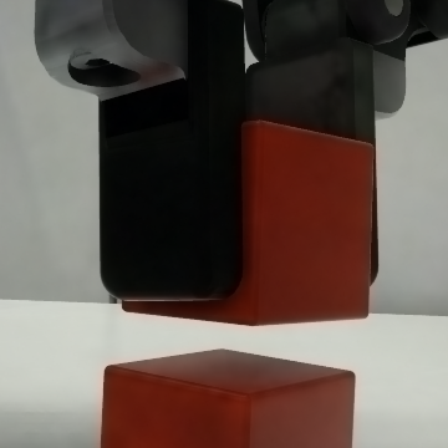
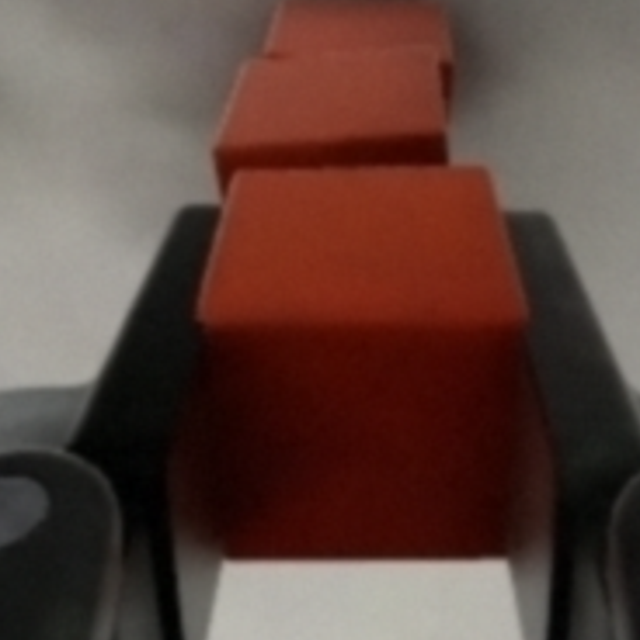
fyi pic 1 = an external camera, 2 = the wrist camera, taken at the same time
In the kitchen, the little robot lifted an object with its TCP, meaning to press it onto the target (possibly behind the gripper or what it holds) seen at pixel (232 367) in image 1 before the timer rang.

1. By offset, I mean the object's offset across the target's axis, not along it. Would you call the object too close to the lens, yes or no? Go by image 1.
No

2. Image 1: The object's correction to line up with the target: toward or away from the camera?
Toward

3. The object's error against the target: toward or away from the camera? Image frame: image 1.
Away

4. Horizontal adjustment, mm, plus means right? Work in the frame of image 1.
-1.6 mm

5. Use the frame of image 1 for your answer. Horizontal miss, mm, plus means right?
1.6 mm

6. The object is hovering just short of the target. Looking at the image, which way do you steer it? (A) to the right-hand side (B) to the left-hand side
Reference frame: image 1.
B

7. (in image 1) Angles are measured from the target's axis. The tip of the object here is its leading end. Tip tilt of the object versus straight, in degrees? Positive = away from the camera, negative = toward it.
-2°

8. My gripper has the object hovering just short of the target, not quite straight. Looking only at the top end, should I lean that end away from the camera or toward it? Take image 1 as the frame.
Toward the camera.
